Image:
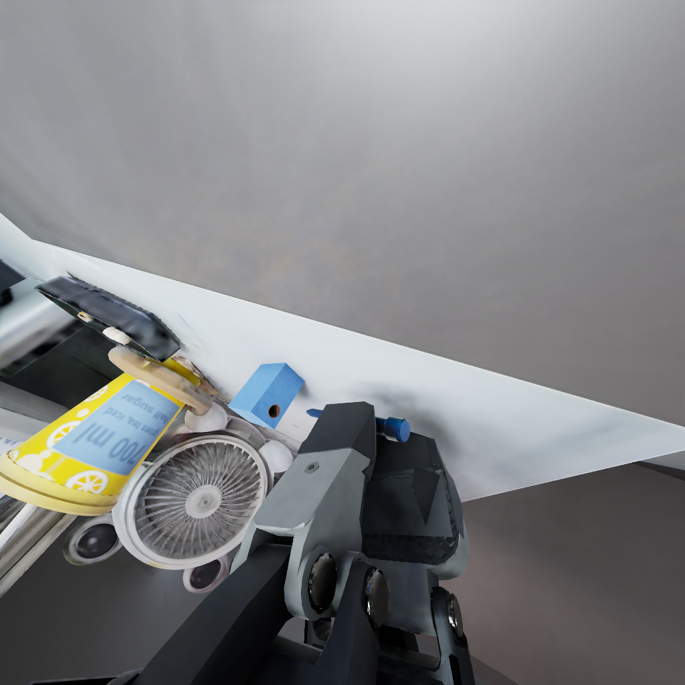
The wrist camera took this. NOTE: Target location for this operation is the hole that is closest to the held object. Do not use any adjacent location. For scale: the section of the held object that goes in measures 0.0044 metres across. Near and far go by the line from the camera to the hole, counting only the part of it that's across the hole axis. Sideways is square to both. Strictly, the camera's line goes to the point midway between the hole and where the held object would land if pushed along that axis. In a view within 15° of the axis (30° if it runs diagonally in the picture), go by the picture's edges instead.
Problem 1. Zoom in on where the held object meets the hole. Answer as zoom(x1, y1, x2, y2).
zoom(240, 360, 340, 460)
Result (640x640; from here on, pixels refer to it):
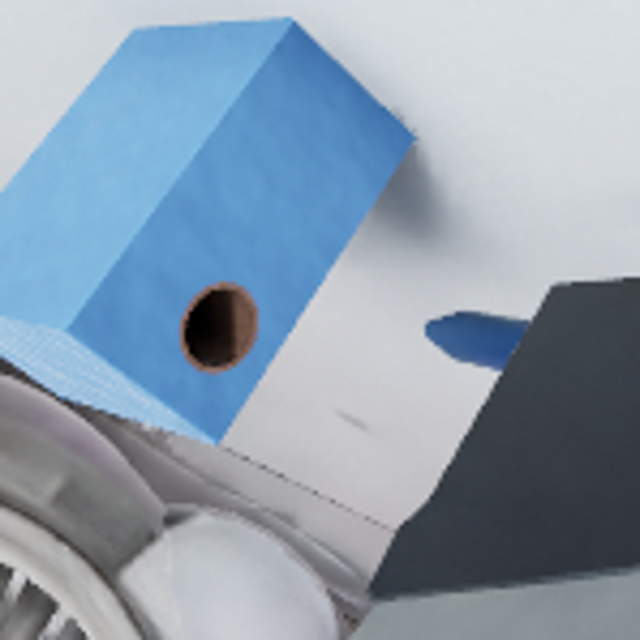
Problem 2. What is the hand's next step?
Move the held object 3.1 mm toward the bottom of the picture and 1.5 mm to the near side. Then slide it straight in.
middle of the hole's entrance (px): (219,327)
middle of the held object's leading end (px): (431,329)
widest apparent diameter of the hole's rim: 82 px
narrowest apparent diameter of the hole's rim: 66 px
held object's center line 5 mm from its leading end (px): (470,337)
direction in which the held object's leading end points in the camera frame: [-0.72, 0.08, 0.69]
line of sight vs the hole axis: 31°
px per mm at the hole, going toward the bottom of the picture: 11.4
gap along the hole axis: 28.9 mm
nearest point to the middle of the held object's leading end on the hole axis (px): (407,366)
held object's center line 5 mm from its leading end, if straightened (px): (470,336)
